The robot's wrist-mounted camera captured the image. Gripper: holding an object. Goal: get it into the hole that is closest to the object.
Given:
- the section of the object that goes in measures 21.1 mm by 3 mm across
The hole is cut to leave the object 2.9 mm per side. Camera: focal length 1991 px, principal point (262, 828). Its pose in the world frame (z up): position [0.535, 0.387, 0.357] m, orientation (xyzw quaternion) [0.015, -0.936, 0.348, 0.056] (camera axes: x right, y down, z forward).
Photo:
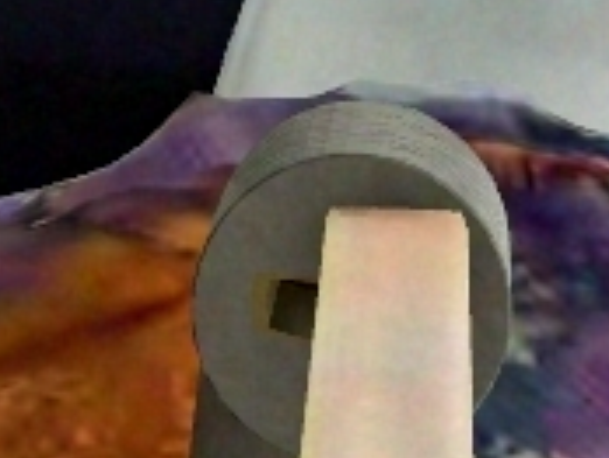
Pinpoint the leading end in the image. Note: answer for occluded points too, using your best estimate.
(397, 215)
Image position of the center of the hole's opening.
(350, 318)
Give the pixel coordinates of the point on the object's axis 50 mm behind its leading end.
(391, 366)
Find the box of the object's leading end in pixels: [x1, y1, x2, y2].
[330, 204, 464, 226]
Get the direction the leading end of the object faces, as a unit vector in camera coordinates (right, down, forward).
[0.07, -0.64, 0.77]
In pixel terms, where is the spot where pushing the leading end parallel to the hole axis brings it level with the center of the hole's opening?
(397, 213)
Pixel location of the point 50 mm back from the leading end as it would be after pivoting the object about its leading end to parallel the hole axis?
(385, 327)
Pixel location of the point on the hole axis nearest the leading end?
(349, 320)
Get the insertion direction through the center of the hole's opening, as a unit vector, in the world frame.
[-0.13, -0.96, -0.26]
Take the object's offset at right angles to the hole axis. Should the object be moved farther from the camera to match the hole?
Yes
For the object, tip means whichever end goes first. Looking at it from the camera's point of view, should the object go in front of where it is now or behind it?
behind
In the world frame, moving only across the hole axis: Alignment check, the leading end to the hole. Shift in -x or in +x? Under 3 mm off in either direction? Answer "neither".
+x
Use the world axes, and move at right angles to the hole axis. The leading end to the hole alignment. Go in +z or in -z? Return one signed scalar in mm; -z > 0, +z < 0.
16.7
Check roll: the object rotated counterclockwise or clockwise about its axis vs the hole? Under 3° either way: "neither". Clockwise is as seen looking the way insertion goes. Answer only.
counterclockwise
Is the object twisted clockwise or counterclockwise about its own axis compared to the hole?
counterclockwise
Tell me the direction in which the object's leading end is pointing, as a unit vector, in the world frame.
[-0.10, -0.98, -0.16]
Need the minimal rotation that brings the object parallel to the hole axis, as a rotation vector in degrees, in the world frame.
[6, 0, -2]
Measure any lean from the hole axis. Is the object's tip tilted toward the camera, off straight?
Yes.
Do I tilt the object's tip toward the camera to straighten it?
No.
